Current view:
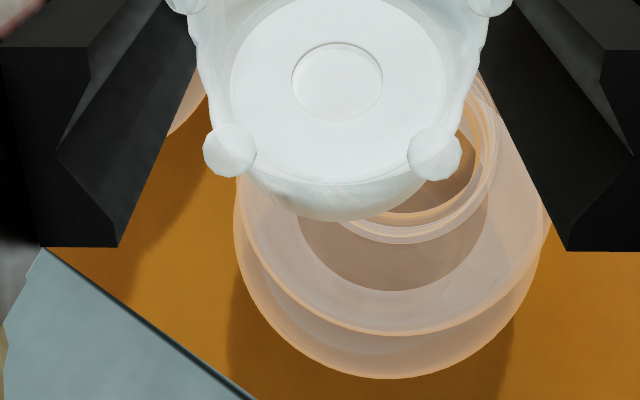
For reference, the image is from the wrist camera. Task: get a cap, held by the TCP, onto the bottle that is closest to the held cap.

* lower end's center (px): (338, 121)
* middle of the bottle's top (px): (401, 129)
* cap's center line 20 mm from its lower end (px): (336, 63)
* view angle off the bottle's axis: 17°
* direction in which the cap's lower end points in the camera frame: [0.04, 0.36, 0.93]
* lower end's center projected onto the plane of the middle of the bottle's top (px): (339, 136)
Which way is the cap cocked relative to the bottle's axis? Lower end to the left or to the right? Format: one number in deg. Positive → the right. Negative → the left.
0
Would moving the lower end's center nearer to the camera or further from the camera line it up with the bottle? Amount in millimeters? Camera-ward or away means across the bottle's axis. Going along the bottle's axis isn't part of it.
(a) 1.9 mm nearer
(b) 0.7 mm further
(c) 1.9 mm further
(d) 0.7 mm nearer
c
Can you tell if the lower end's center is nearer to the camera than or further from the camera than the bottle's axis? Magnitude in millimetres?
1.9 mm nearer
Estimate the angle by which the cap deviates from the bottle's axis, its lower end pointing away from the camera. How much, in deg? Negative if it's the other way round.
-10
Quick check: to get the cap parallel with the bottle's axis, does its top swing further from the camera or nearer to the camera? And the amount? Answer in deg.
10° nearer
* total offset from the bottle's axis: 11.9 mm
